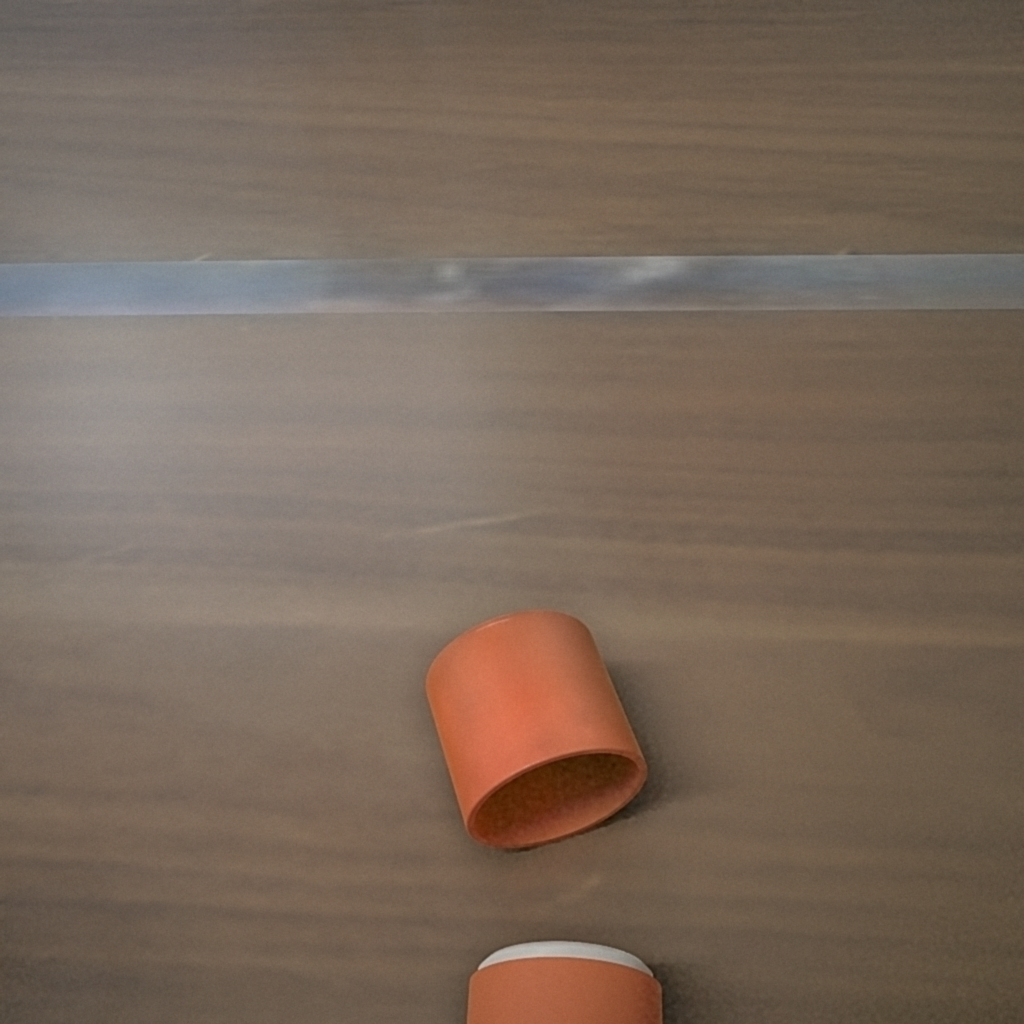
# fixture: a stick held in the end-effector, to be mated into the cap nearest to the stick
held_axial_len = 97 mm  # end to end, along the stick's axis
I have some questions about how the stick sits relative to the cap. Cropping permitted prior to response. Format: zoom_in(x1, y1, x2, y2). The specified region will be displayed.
zoom_in(380, 624, 780, 1024)
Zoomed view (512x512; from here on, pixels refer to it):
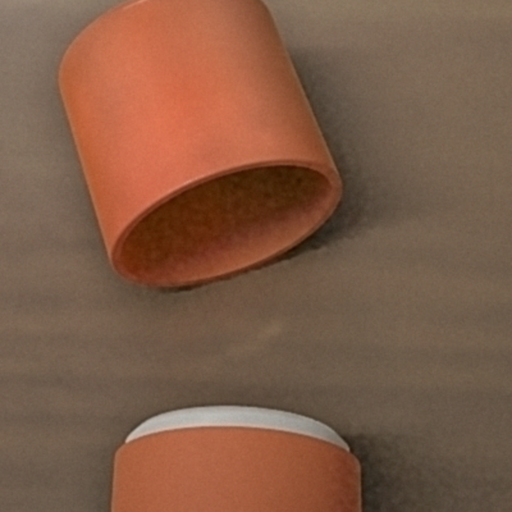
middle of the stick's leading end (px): [237, 439]
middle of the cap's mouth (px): [228, 226]
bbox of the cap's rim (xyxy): [121, 165, 333, 282]
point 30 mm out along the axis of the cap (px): [322, 492]
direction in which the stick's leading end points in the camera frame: [0.05, -0.79, 0.61]
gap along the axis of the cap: 23 mm
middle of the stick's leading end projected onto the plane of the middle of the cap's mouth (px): [172, 242]

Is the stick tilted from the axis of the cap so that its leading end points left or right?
right

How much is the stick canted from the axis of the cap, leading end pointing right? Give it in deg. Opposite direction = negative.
20

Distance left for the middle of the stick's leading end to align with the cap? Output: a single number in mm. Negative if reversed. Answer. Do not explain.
-6

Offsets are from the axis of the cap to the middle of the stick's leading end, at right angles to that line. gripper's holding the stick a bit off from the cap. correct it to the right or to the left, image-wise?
to the right
